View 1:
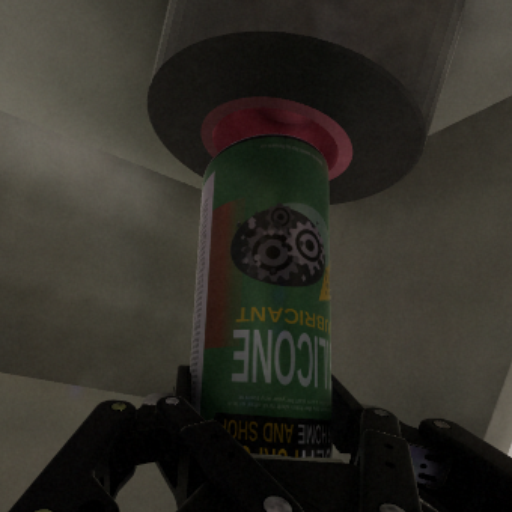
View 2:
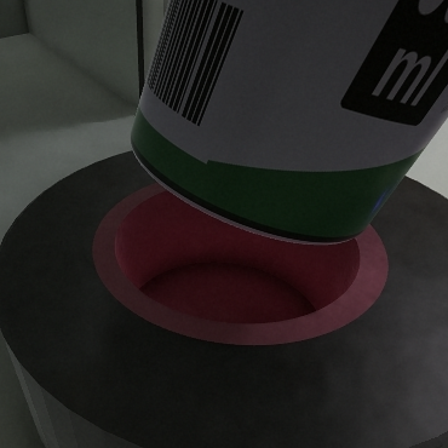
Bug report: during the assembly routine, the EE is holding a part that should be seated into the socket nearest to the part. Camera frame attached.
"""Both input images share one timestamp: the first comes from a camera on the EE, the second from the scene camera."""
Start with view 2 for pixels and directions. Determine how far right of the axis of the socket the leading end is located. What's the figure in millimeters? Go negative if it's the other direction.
1.2
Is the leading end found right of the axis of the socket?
Yes
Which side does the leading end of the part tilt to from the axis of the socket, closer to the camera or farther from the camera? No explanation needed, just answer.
Closer
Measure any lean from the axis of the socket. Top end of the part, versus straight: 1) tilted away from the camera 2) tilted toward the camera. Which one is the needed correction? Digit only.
2
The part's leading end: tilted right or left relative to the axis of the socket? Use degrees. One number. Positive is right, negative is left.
-18
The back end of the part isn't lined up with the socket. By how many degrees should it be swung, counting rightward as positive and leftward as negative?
-18°
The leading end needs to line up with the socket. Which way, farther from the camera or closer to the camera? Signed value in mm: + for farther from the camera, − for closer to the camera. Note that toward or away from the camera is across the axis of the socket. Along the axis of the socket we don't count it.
-3.7
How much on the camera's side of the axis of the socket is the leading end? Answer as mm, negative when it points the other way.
-3.7
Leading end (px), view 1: (263,180)
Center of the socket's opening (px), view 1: (272,151)
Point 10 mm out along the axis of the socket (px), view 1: (267,169)
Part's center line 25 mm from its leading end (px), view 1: (262,222)
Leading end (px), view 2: (242,177)
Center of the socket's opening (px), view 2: (230,238)
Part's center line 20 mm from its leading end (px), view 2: (278,104)
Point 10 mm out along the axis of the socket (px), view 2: (234,209)
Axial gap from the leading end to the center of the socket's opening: 17.9 mm
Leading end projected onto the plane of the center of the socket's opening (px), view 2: (235,231)
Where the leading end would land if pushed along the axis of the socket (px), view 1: (272,147)
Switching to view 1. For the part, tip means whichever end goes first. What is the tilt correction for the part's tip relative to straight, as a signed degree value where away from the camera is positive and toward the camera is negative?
-15°
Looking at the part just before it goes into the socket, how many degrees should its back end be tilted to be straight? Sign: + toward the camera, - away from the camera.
-15°
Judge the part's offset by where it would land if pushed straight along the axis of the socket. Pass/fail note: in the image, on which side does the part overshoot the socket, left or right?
Left
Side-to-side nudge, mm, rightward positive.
0.8 mm
